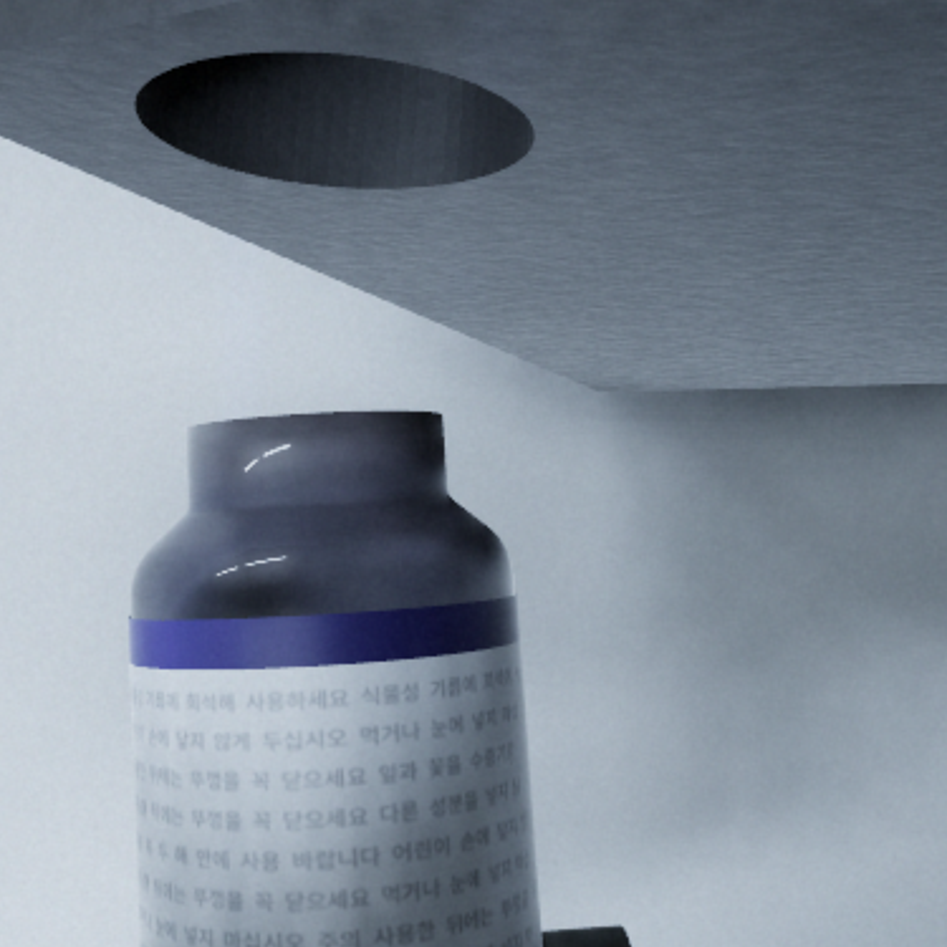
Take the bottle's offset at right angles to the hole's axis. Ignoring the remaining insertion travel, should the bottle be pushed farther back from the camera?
No.
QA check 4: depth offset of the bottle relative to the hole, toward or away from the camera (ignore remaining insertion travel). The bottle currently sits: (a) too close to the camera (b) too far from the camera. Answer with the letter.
b
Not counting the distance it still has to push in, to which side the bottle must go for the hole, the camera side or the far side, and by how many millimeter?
To the camera side, 3.9 mm.
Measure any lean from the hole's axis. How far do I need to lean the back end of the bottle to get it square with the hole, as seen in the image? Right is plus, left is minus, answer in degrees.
-8°
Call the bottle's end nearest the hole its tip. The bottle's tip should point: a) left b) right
b
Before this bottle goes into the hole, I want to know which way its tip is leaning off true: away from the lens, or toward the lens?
Toward the lens
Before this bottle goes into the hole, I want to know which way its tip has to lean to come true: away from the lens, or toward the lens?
Away from the lens
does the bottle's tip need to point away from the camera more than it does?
yes
